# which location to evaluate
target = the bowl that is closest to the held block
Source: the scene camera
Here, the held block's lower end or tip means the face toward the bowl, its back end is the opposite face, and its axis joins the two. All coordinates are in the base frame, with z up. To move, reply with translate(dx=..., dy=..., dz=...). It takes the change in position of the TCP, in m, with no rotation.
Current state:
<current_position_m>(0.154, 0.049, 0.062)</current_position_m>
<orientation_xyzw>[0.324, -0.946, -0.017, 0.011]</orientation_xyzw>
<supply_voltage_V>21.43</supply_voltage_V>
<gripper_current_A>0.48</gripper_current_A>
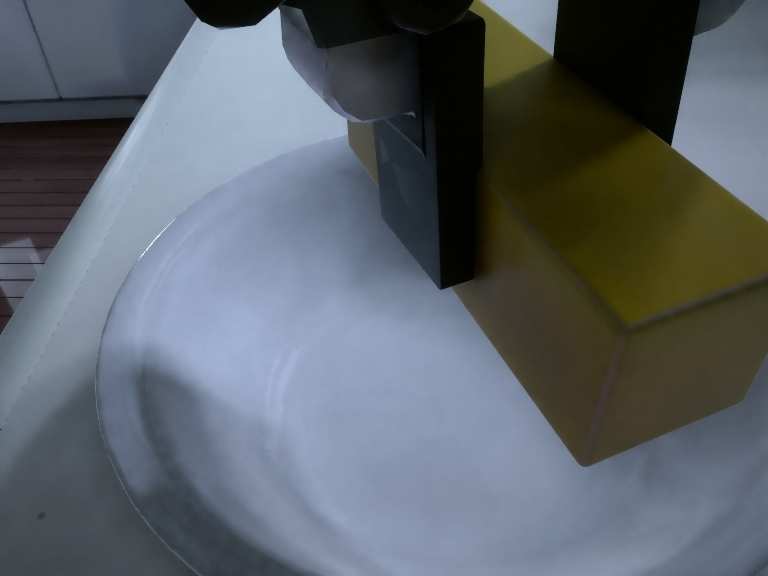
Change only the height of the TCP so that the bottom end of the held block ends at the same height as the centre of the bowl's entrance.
translate(dx=0.000, dy=0.000, dz=-0.019)
